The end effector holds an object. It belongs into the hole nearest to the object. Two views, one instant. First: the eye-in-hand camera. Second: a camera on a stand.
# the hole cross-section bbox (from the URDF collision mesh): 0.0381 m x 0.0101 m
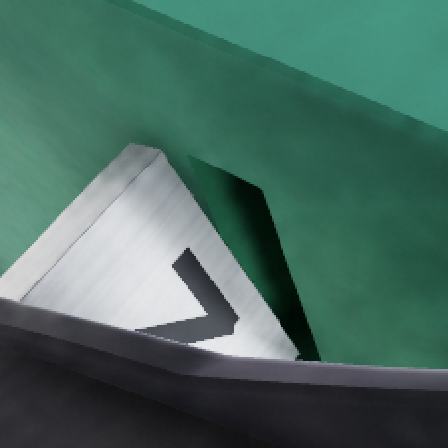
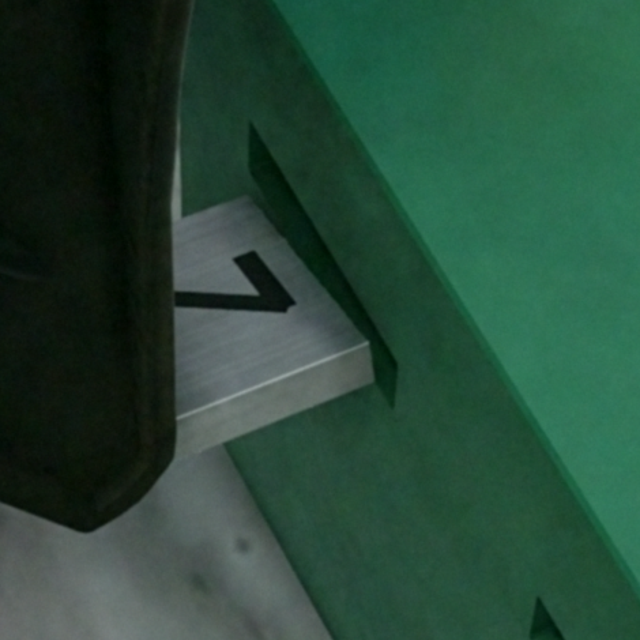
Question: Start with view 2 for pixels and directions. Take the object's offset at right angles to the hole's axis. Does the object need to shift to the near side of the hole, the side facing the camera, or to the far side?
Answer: near
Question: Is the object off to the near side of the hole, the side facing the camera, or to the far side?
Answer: far
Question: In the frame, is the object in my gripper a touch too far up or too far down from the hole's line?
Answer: down
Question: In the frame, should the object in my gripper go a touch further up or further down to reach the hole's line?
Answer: up
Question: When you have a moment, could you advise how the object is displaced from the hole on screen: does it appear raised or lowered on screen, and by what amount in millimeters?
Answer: Lowered, 2 mm
